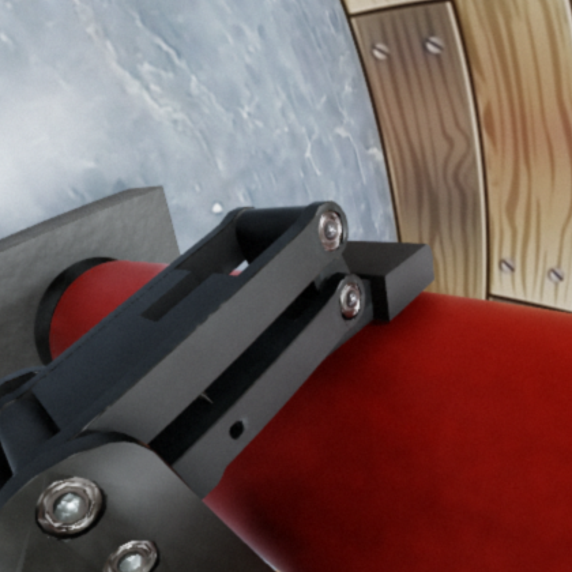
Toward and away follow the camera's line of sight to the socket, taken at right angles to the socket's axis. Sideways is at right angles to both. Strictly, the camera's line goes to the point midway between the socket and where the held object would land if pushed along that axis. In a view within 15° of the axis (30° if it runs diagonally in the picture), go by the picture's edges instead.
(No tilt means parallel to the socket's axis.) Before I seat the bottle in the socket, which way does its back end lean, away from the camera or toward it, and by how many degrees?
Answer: Toward the camera, by 7 degrees.
